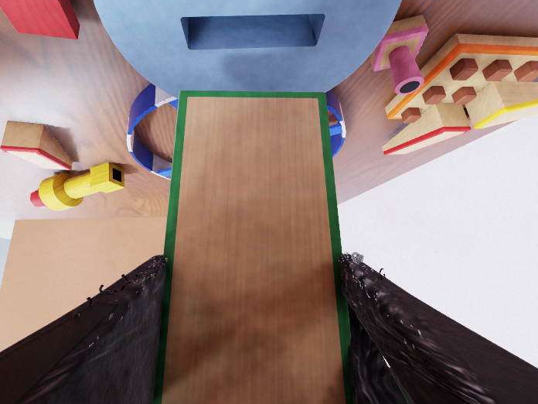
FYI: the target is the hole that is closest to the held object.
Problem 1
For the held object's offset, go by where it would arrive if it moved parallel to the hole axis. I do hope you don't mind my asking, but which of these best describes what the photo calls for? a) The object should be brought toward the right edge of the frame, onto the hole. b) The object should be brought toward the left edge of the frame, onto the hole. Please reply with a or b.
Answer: a

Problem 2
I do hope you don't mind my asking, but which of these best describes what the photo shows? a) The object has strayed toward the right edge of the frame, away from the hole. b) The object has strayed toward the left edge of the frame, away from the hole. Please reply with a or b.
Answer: b

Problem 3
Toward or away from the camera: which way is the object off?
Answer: Away from the camera

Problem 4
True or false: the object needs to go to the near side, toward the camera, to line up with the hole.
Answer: True

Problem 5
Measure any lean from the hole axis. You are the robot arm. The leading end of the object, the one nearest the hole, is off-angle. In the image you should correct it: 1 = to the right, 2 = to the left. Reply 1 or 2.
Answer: 2

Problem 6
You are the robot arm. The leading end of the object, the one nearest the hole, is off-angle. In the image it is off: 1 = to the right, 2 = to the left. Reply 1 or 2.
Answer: 1

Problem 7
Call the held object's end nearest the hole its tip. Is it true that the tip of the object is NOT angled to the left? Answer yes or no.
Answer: yes
